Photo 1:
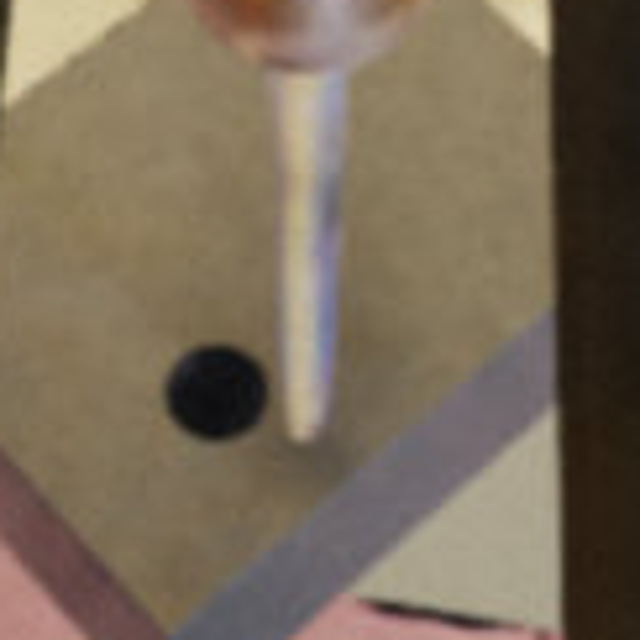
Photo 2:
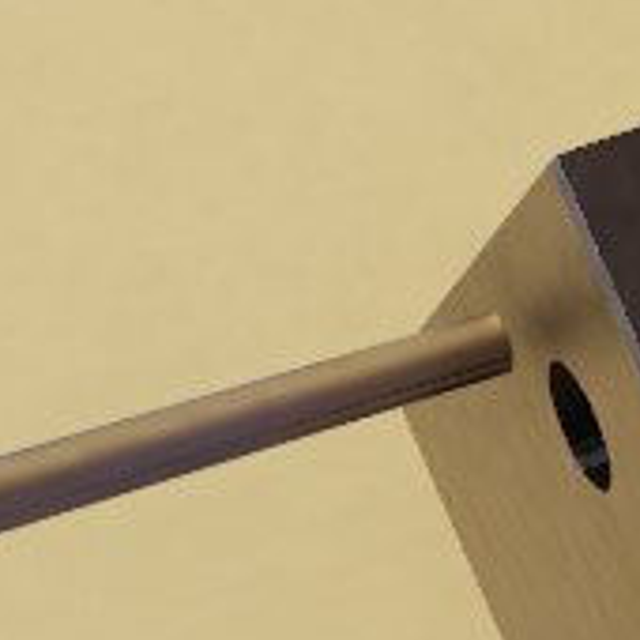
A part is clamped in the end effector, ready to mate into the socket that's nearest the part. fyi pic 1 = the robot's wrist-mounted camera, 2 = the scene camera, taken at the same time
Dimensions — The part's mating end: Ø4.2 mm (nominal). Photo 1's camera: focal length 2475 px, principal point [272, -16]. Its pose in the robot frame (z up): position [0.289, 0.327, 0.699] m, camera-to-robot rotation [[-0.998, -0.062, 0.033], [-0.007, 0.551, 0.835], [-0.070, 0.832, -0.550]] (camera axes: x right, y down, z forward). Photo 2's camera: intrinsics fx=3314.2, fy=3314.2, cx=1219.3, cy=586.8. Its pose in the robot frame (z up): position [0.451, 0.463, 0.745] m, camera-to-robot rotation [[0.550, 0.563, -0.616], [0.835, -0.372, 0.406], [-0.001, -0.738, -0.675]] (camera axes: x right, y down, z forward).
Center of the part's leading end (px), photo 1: [305, 416]
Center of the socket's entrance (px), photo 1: [216, 392]
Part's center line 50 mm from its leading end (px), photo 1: [308, 158]
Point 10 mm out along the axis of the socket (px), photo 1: [214, 340]
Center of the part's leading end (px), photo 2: [500, 342]
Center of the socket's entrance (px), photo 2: [579, 426]
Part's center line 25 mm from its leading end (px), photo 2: [104, 462]
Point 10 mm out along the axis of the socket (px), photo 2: [428, 484]
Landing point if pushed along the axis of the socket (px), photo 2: [522, 333]
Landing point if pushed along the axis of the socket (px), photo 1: [305, 424]
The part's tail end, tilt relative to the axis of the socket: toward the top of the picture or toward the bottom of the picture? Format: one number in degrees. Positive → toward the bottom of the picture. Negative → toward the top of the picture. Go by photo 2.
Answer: -3
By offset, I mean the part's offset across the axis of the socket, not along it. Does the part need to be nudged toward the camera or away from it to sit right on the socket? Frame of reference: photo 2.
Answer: Toward it
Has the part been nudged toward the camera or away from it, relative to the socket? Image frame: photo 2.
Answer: Away from it
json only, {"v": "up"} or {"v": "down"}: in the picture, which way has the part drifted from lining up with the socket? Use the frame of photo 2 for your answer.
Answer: {"v": "up"}
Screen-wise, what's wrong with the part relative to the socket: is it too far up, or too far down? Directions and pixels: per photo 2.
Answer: It's too far up on the screen.
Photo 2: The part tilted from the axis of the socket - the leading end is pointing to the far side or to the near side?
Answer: Far side
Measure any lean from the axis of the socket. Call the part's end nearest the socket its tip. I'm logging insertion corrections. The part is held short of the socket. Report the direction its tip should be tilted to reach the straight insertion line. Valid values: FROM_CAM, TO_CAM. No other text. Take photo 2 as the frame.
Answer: TO_CAM
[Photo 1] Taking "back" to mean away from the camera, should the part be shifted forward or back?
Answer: back
